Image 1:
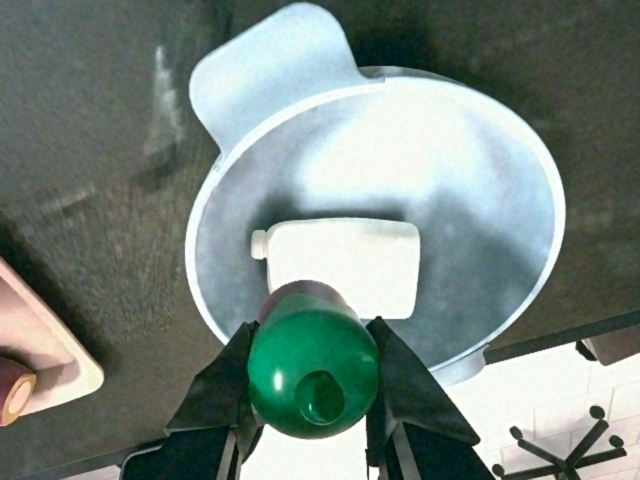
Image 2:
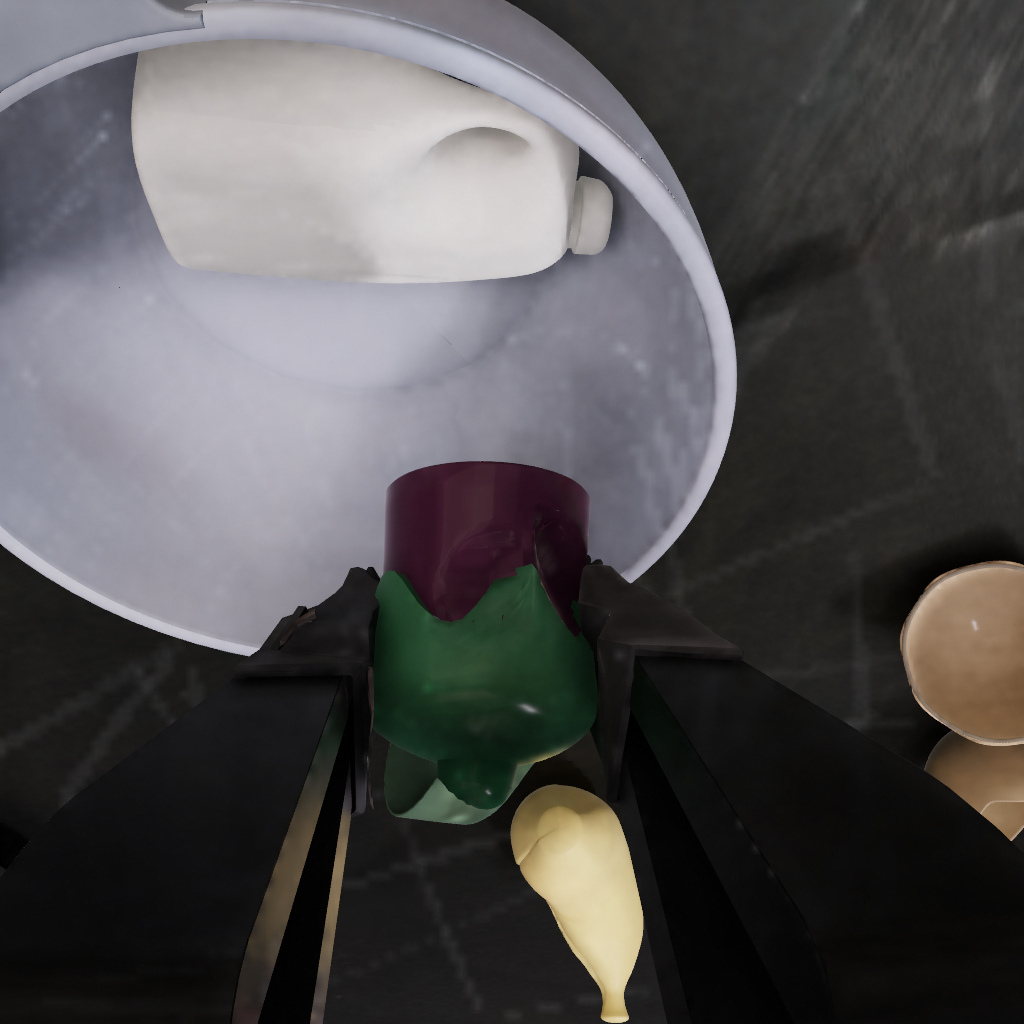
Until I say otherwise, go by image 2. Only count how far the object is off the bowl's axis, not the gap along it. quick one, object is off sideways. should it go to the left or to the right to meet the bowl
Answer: to the left
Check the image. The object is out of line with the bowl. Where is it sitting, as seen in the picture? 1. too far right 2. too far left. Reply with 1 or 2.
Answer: 1
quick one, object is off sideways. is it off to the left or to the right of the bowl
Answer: to the right
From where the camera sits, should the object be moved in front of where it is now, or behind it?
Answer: behind
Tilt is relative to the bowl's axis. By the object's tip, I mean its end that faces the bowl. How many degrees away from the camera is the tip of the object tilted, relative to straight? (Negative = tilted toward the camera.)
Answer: -23°
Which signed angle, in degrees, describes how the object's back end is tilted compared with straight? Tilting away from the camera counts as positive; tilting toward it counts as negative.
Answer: +23°
